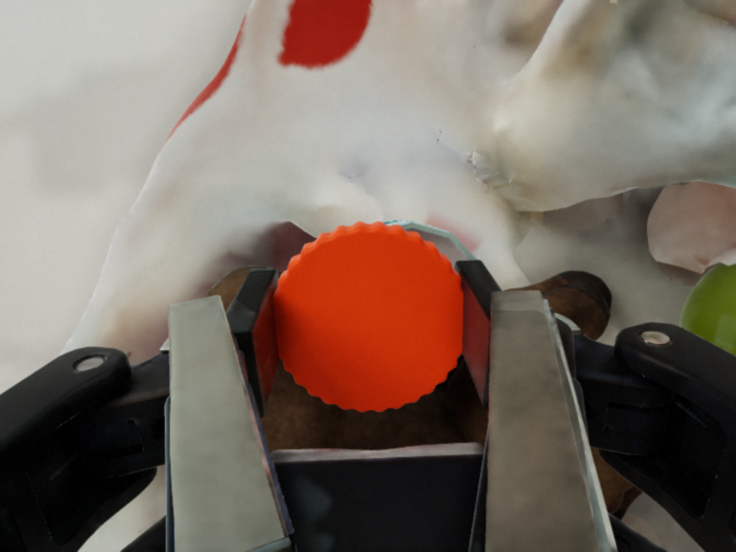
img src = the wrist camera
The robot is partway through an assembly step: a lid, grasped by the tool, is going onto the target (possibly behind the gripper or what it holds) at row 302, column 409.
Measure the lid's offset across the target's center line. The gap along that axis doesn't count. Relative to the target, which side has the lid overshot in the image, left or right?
Left

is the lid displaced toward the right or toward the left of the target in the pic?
toward the left

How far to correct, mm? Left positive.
-12 mm

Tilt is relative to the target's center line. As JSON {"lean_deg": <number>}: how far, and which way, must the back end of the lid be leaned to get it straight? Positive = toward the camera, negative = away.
{"lean_deg": 6}

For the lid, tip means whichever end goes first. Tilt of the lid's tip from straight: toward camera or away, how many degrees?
Toward, 6°

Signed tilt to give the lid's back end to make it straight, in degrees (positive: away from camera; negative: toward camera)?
-6°
